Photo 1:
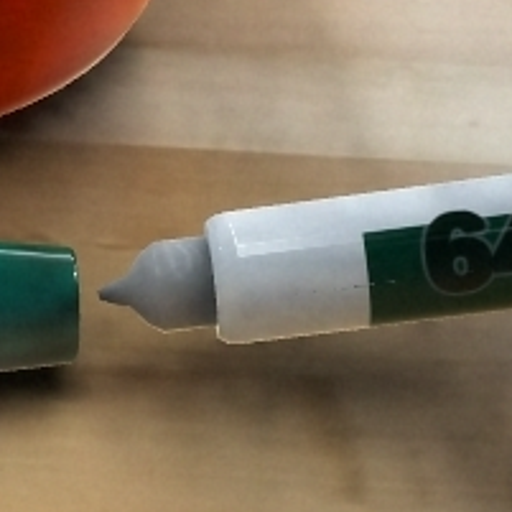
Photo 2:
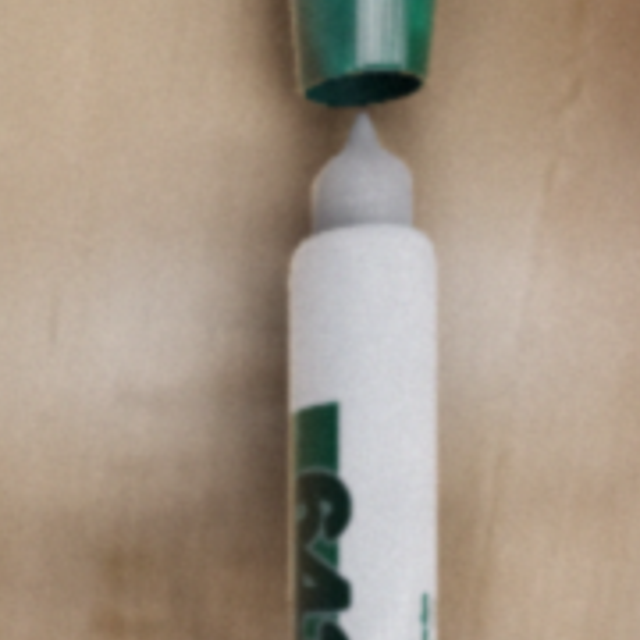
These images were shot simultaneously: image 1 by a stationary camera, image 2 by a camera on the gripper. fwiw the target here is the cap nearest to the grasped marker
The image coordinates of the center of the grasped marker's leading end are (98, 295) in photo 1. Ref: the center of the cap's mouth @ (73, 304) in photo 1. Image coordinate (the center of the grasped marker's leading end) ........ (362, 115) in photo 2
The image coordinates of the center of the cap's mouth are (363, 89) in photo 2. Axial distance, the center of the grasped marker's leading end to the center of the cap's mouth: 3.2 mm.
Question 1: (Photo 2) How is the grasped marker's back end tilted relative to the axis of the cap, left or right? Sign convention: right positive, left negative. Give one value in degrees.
0
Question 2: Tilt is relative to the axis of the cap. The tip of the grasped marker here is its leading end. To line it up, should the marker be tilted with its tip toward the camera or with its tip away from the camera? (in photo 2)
Tilt it 8° with its tip toward the camera.
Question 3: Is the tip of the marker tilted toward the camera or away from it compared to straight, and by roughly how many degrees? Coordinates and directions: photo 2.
Away from the camera, 8°
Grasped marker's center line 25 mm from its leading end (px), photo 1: (287, 270)
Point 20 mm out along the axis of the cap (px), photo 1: (223, 300)
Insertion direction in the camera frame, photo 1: [-0.99, 0.03, -0.09]
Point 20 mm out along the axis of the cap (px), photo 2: (361, 268)
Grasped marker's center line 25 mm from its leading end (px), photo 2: (362, 332)
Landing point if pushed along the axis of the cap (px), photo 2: (362, 85)
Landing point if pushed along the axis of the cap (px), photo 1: (74, 295)
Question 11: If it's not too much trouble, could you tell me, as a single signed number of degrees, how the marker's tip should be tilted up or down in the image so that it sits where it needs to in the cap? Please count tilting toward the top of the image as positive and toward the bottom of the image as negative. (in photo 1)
+6°
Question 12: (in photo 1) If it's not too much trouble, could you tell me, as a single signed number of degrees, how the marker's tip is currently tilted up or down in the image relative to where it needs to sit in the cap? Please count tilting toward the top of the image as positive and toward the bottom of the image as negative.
-6°
